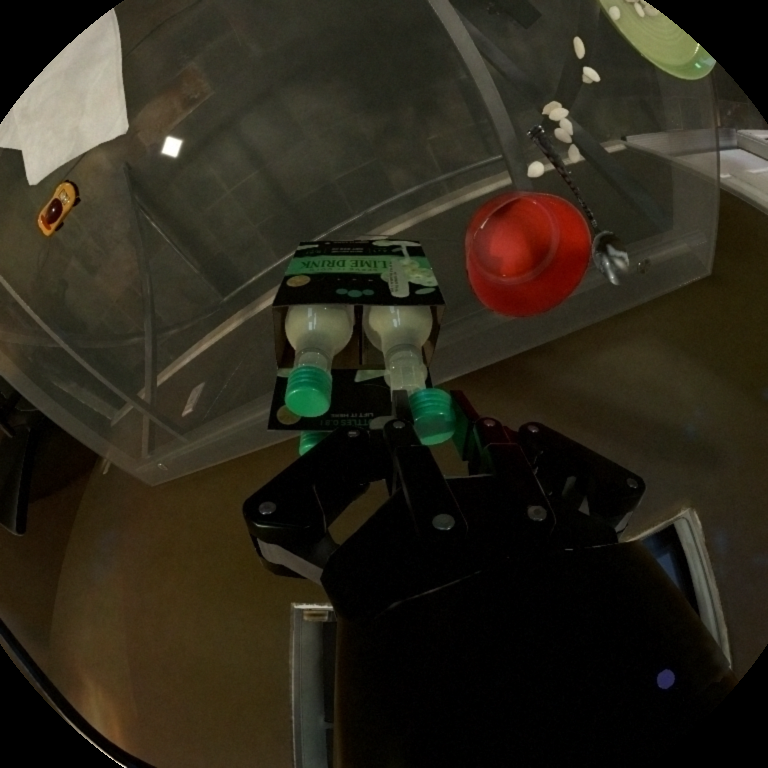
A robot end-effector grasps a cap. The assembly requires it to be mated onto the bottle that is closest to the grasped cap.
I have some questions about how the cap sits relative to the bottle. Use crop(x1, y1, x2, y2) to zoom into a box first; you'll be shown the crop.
crop(370, 340, 480, 450)
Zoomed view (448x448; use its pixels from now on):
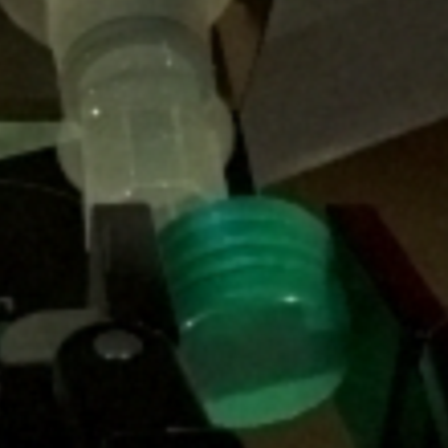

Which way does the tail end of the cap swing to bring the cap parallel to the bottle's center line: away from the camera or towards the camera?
away

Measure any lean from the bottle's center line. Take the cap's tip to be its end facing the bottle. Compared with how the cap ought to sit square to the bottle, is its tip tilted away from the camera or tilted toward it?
Away from the camera

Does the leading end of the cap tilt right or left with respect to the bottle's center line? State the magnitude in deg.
1 degree right

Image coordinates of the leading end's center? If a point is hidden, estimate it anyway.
(237, 264)

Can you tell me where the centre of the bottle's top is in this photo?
(158, 229)

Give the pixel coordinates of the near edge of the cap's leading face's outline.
(227, 193)

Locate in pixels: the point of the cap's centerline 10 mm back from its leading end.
(246, 322)

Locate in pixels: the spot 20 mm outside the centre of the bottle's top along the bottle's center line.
(174, 350)

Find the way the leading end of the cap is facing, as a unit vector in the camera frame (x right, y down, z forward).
[-0.02, -0.67, 0.74]

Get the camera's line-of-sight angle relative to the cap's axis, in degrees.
47

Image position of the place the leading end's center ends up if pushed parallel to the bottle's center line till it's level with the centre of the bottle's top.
(227, 215)

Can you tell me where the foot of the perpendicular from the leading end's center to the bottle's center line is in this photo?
(164, 278)

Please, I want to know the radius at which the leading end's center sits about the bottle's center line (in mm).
10
